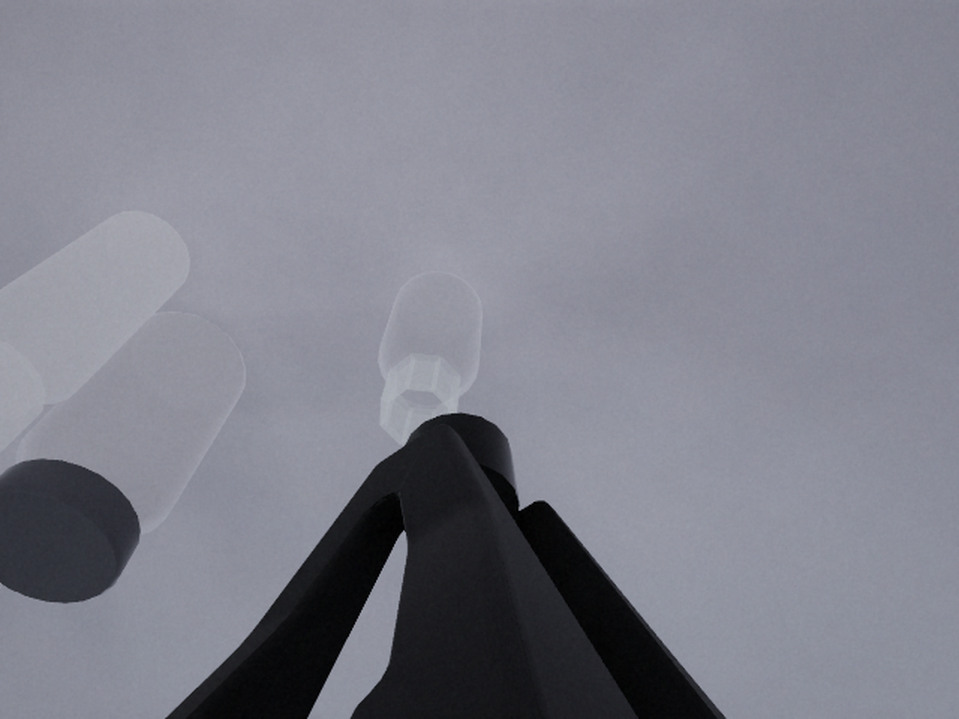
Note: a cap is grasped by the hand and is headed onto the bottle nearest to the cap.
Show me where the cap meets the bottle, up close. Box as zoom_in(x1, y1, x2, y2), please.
zoom_in(310, 310, 550, 550)
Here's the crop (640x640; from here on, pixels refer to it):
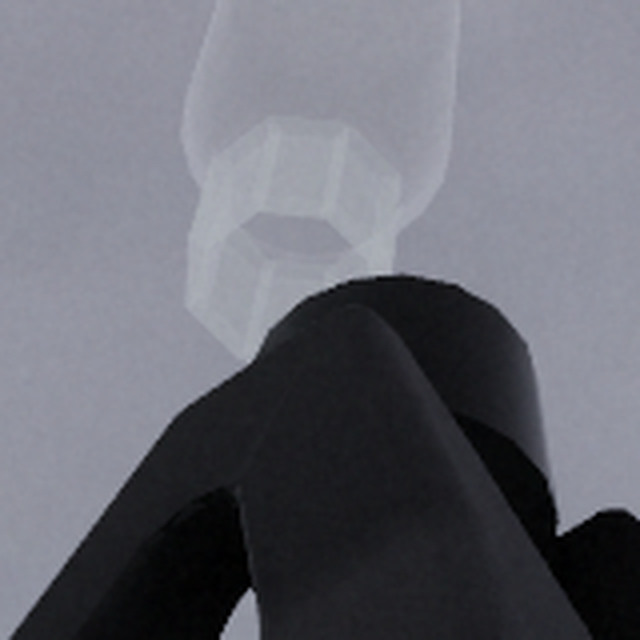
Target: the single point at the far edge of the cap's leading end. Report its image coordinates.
(374, 510)
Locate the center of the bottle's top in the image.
(286, 283)
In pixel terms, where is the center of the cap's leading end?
(392, 395)
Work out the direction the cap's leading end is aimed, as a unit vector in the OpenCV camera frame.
[-0.04, -0.47, 0.88]
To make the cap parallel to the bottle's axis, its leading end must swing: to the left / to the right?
Right
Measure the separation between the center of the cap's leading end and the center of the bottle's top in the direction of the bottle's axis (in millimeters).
6.8 mm
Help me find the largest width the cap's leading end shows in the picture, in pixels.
294 px
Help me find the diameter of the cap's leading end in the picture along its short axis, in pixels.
235 px
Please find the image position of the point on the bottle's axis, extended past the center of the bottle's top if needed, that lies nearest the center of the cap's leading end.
(274, 345)
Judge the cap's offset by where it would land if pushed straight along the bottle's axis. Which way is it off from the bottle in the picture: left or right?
Right
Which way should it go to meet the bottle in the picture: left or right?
Left
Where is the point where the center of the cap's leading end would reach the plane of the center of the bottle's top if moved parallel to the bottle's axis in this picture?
(398, 332)
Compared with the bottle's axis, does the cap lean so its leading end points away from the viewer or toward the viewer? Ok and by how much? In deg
Away, 2°
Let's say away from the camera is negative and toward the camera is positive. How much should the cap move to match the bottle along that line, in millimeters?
+2.6 mm
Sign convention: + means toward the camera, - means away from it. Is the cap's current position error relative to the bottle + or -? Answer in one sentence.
The error is -.
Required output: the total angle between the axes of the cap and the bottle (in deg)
4°
